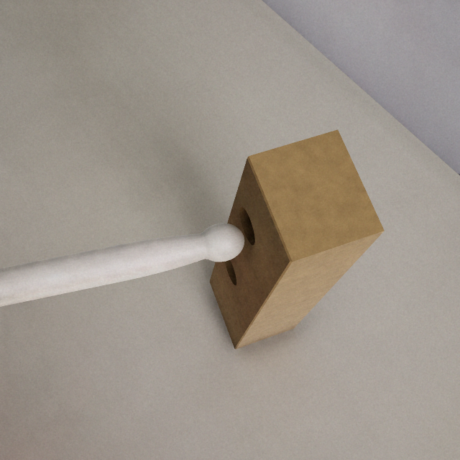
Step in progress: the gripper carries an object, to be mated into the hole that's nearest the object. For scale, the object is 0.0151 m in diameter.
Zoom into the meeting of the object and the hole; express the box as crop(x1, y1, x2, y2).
crop(130, 160, 300, 330)
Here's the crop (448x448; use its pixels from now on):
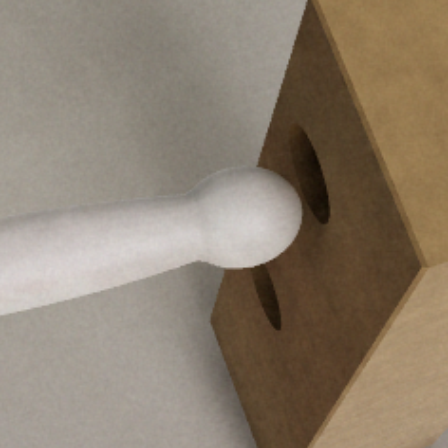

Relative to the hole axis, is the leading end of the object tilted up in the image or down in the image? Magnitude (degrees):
Down, 6°

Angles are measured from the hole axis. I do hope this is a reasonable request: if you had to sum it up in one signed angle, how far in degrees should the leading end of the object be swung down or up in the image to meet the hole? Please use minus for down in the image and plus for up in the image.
+6°

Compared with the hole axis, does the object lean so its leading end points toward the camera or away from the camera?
Toward

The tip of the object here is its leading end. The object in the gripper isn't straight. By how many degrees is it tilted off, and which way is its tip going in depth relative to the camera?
4°, tip toward the camera

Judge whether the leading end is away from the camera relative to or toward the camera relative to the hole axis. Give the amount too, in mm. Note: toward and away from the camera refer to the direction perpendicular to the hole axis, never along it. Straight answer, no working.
Away, 3 mm

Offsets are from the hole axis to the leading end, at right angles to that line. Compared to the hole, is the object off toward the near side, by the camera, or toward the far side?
Toward the far side, 3 mm.
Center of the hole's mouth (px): (309, 173)
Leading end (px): (301, 204)
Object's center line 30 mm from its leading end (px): (105, 244)
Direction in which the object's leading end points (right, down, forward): [0.97, -0.19, 0.15]
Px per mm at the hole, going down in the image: 6.7
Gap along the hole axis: 2 mm
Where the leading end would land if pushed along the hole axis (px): (312, 201)
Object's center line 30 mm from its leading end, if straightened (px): (111, 266)
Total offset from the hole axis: 5 mm
